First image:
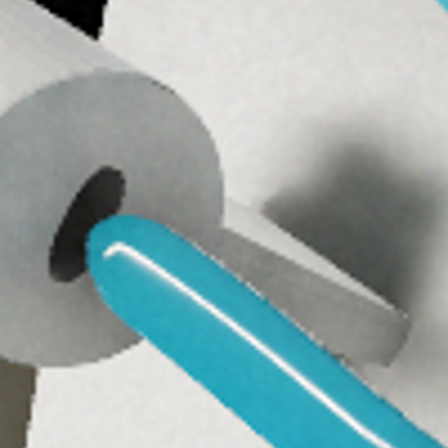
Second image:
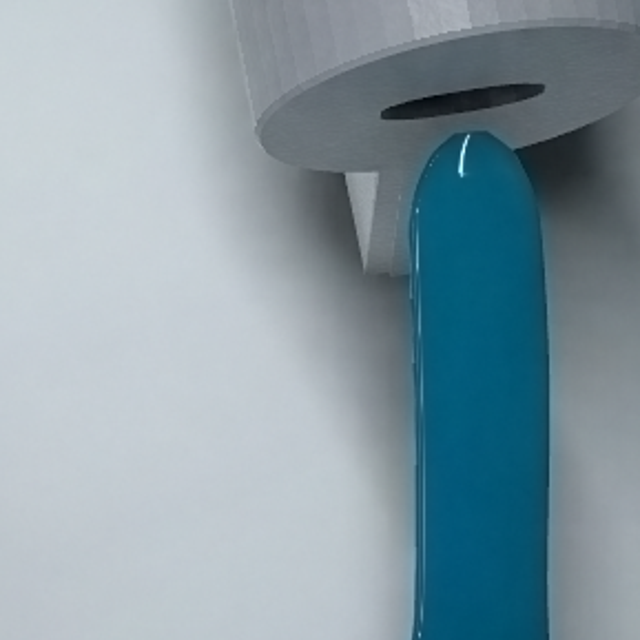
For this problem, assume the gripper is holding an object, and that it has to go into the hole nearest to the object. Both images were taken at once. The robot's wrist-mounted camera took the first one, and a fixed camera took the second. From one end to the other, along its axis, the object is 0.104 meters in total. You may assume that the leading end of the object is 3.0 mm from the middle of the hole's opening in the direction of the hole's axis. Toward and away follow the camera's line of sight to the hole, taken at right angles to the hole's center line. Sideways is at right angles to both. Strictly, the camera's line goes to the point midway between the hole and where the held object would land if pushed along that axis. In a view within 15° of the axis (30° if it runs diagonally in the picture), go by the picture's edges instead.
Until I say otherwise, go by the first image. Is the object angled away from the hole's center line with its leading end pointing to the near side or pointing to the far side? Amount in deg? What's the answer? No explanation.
Near side, 26°

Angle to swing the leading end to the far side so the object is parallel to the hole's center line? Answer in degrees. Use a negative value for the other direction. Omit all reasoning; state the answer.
26
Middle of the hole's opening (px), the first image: (86, 225)
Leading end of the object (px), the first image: (96, 232)
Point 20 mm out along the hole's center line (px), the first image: (164, 292)
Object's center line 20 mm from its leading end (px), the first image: (217, 333)
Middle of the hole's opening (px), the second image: (462, 101)
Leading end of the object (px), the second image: (472, 132)
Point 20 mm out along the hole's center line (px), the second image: (508, 316)
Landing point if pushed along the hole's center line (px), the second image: (465, 100)
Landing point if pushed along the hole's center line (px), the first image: (85, 222)

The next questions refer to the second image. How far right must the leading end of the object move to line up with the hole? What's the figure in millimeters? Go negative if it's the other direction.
-0.3
